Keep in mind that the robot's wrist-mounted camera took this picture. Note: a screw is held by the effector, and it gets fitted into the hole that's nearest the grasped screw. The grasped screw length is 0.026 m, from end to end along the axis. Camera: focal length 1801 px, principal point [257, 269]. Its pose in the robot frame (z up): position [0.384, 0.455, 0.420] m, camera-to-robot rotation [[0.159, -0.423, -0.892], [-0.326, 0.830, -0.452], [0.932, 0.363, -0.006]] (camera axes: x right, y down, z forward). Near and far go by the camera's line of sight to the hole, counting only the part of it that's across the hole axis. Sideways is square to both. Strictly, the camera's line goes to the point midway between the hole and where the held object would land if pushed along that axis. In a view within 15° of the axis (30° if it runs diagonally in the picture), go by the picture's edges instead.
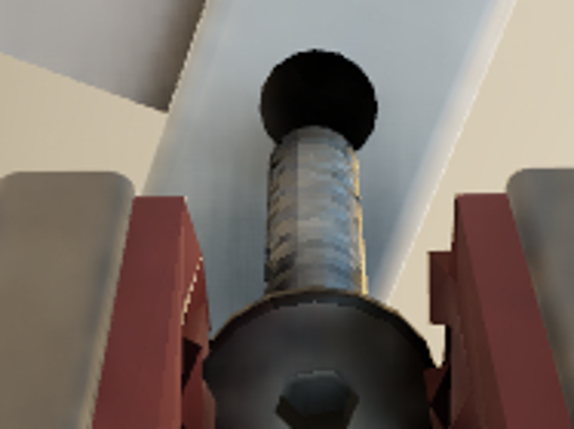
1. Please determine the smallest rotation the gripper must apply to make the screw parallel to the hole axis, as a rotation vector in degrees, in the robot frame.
[-7, 5, -1]
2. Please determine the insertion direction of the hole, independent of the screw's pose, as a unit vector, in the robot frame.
[-0.64, -0.77, 0.00]
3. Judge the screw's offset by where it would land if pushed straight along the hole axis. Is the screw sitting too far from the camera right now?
Yes
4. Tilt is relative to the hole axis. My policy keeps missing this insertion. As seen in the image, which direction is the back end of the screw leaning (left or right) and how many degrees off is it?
Right, 8 degrees
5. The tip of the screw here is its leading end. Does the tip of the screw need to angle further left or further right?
Further right
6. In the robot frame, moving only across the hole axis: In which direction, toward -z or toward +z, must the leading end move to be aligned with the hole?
-z
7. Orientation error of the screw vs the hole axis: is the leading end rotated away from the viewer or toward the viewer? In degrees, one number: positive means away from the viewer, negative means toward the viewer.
-1
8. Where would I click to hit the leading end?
[313, 163]
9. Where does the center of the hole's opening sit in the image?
[318, 107]
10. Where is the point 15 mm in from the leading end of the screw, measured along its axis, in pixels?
[315, 287]
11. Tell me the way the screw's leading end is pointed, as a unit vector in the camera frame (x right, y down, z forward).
[0.02, -0.44, 0.90]
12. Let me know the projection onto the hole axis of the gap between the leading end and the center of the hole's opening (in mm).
1
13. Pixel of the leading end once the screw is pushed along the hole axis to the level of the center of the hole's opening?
[314, 160]
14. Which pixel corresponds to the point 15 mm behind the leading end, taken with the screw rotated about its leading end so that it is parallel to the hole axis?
[273, 265]
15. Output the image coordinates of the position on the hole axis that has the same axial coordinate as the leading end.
[316, 110]
